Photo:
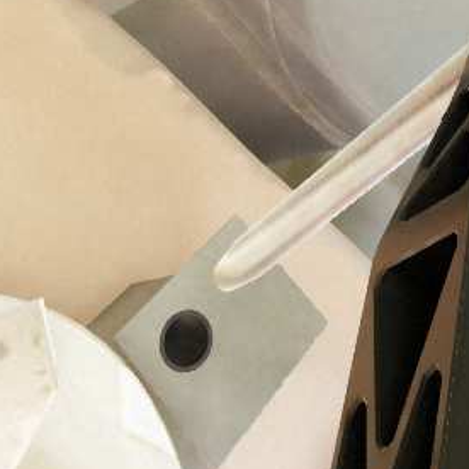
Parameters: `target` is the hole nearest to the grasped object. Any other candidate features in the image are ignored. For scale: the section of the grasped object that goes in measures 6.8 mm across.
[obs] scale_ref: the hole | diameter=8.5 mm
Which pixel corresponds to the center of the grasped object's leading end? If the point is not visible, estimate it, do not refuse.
(226, 275)
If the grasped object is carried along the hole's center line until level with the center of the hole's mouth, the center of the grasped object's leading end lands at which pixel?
(162, 364)
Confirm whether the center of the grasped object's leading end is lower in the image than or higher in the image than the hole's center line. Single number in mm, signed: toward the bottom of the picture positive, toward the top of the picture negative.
5
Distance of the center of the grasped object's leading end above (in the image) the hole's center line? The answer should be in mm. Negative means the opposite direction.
-5
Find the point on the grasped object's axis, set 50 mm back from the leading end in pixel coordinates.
(387, 143)
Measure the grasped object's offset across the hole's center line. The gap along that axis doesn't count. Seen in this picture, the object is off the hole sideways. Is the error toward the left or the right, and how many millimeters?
Toward the left, 3 mm
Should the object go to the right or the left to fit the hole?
It should go to the right.
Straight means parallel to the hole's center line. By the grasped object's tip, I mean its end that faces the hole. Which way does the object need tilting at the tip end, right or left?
Right
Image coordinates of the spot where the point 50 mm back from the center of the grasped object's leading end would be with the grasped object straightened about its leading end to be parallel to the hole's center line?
(351, 102)
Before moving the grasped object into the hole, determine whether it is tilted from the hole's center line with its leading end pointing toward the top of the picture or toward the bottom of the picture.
Up
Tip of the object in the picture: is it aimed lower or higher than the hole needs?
higher
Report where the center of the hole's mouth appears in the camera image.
(186, 340)
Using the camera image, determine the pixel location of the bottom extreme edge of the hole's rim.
(178, 366)
